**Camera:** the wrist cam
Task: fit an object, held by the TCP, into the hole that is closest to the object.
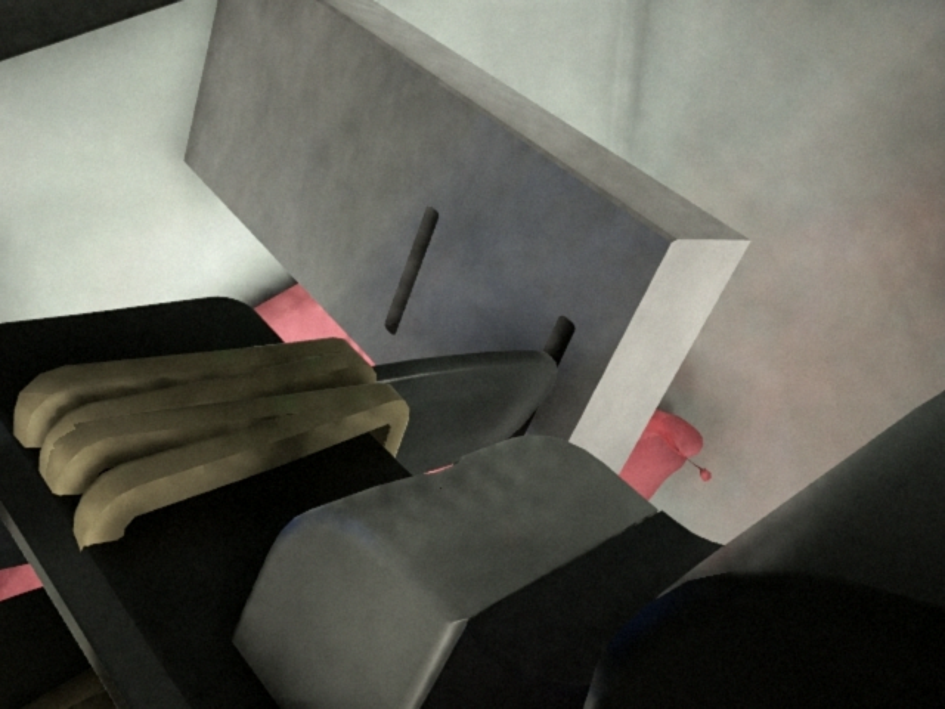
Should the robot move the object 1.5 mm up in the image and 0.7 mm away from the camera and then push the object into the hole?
Not yet. Twist the object 12 degrees counterclockwise, as seen from its tail end. Then make that move, and push it straight in.
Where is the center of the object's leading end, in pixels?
[535, 400]
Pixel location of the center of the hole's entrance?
[536, 387]
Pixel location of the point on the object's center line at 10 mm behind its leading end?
[477, 411]
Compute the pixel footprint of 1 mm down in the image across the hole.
8.1
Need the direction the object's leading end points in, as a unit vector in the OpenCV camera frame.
[0.70, -0.09, 0.70]
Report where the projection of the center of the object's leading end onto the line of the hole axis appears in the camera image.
[528, 388]
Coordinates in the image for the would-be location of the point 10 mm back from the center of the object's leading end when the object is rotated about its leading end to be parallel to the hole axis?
[476, 411]
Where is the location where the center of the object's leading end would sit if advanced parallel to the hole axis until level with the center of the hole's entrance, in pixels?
[542, 398]
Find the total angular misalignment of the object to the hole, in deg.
1 degree
